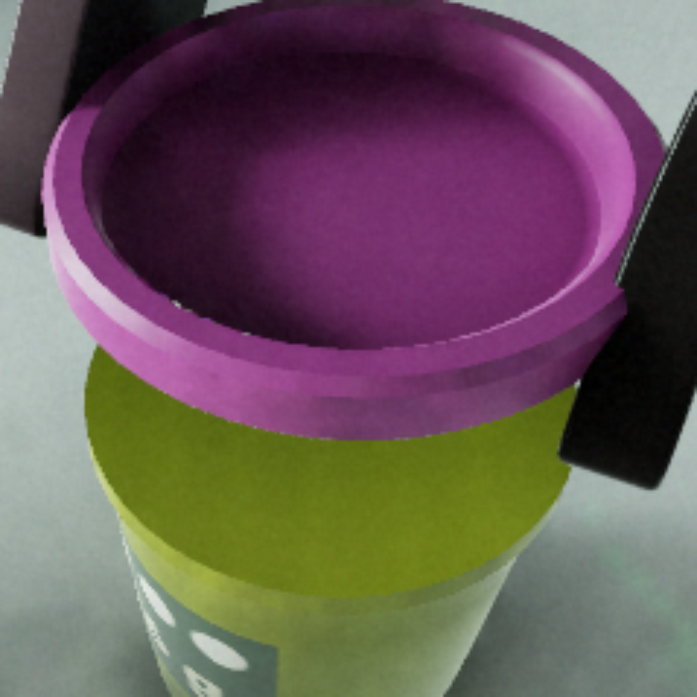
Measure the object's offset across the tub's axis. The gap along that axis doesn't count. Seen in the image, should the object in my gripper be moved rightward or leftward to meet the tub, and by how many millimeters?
Leftward, 0.9 mm
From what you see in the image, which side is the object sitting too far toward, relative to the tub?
The right
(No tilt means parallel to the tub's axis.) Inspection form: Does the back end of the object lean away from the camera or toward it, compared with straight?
The back end leans 1.6° toward the camera.
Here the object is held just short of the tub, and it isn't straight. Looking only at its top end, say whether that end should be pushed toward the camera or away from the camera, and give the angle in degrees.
Away from the camera, 1.6°
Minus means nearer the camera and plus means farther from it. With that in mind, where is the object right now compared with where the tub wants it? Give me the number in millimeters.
+2.1 mm
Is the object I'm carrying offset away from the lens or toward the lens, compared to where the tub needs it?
It's offset away from the lens.
